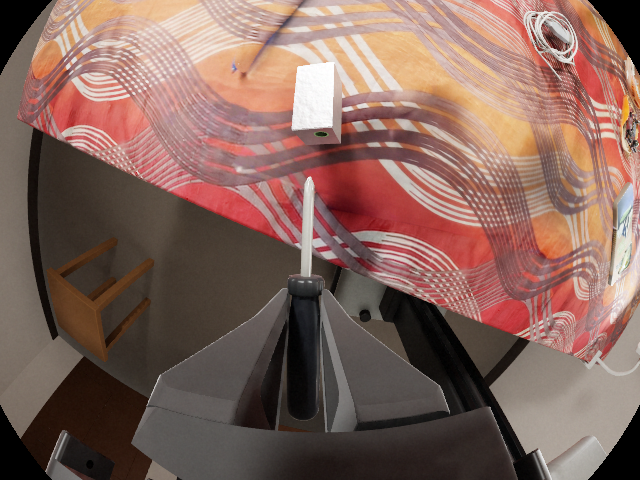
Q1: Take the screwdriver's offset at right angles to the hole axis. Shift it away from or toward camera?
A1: Away

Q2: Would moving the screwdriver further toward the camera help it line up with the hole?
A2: No

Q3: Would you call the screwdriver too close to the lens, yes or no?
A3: Yes

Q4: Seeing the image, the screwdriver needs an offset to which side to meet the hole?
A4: The right
